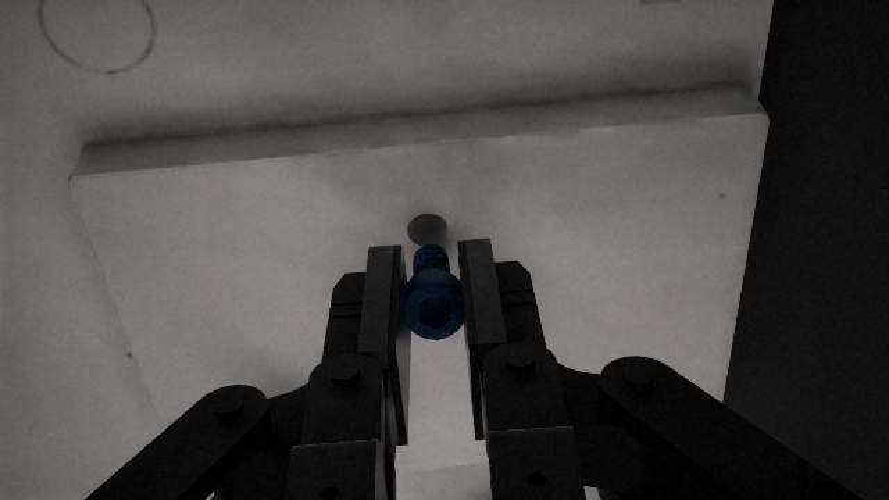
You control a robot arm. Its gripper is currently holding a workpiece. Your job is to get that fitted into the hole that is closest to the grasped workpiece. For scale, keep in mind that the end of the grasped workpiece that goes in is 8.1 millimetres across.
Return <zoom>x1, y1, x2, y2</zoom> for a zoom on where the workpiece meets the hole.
<zoom>340, 150, 540, 350</zoom>
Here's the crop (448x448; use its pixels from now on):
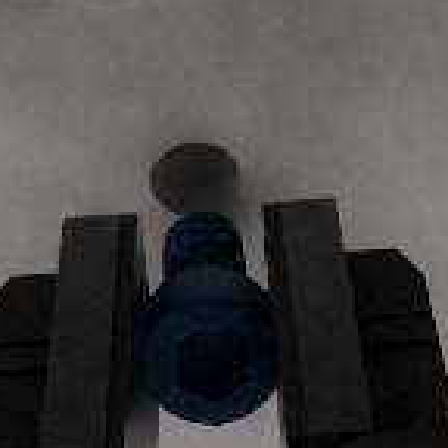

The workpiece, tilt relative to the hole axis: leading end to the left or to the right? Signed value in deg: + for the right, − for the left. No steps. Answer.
0

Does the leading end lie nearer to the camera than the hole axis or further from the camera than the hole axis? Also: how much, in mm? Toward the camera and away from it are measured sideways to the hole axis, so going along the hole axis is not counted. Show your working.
Leading end at (202, 246), hole at (195, 180)
Gap along the axis ≈ 3.4 mm
Pushed straight in, it lands at (200, 225)
Its miss has a component of 45.7 px further from the camera
Scale that way ≈ 7.83 px/mm
Offset = 45.7 / 7.83 = 5.8 mm
=> 5.8 mm further

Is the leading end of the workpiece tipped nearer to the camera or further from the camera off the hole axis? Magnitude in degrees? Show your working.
If it were straight, the workpiece would be seen about 38° from end-on
It's seen about 22° from end-on
Its tail end leans 38 - 22 = 16° nearer to the camera, so its leading end points further from the camera
=> 16 degrees further
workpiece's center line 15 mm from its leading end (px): (207, 304)
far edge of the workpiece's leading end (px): (205, 283)
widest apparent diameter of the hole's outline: 88 px
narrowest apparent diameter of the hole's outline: 72 px
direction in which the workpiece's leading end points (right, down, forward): [-0.05, -0.36, 0.93]
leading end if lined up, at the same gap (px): (197, 200)
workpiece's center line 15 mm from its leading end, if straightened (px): (210, 343)
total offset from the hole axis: 5.8 mm
